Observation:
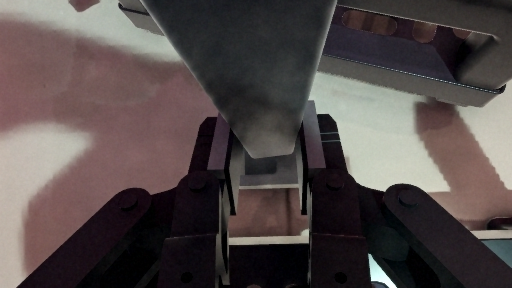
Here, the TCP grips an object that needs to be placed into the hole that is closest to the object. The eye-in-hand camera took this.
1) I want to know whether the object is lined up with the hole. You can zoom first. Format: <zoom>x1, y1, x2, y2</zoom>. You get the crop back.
<zoom>190, 70, 330, 210</zoom>
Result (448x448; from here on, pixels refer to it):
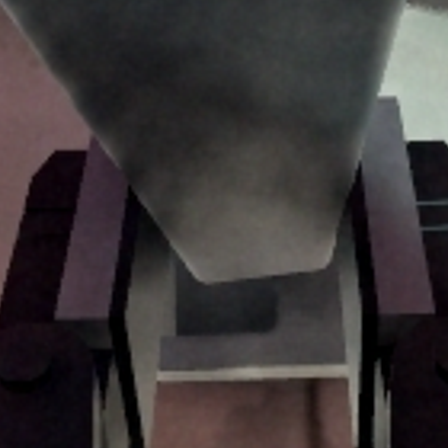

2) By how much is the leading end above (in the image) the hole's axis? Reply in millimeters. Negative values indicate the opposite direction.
7.7

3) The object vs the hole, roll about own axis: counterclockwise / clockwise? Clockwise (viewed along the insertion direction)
Counterclockwise

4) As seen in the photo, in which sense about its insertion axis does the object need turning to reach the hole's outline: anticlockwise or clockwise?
clockwise

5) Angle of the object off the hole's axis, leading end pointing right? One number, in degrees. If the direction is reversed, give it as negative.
-5

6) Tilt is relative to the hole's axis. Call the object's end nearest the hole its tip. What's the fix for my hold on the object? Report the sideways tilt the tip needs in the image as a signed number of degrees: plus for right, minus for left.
5°

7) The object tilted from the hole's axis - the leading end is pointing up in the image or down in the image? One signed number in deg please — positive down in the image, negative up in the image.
0

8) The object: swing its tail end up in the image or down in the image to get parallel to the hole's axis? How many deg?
0°

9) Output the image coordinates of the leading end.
(255, 208)

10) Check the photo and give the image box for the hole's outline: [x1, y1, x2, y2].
[138, 194, 278, 337]

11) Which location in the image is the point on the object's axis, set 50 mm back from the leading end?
(242, 134)

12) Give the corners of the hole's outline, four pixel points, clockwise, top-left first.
(138, 202), (273, 194), (278, 332), (140, 337)

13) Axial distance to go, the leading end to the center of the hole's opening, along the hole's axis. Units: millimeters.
Hard to tell when looking along the axis: about 0 to 16 mm. A look from the side would help.

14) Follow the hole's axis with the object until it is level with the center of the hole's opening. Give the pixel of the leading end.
(261, 218)
